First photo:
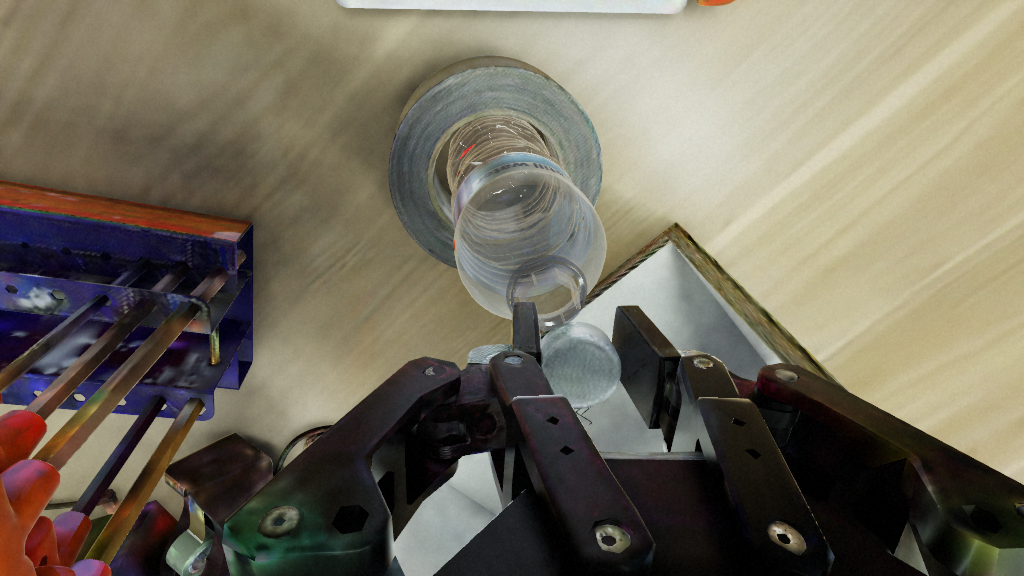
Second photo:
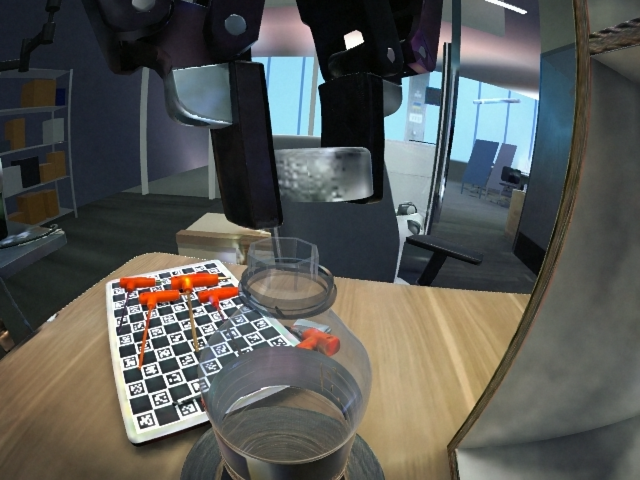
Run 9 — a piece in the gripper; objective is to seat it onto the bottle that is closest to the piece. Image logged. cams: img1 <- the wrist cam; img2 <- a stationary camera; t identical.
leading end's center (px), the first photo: [574, 358]
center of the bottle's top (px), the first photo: [550, 305]
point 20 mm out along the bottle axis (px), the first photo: [562, 339]
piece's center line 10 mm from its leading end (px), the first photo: [580, 375]
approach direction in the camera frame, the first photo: [-0.12, -0.49, 0.86]
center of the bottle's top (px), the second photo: [283, 249]
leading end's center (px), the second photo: [321, 192]
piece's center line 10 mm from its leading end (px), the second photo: [319, 153]
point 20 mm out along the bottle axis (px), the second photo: [285, 180]
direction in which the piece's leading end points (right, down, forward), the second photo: [0.03, 0.95, 0.31]
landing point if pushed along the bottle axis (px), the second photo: [315, 257]
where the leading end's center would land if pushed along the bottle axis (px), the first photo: [563, 327]
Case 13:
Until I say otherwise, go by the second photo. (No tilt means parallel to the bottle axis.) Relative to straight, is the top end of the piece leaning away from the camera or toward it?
It leans 3 degrees away from the camera.
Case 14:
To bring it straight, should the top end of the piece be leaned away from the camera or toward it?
Lean it 3 degrees toward the camera.
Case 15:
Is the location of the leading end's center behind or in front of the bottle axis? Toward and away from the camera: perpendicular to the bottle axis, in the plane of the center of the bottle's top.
in front
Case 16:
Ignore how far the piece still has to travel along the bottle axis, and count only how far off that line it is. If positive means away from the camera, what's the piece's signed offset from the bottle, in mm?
-4 mm
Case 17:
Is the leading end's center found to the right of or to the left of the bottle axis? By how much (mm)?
9 mm right
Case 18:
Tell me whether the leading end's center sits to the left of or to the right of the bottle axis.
right
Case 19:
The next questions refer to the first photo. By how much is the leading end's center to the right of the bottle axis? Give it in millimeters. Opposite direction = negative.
2
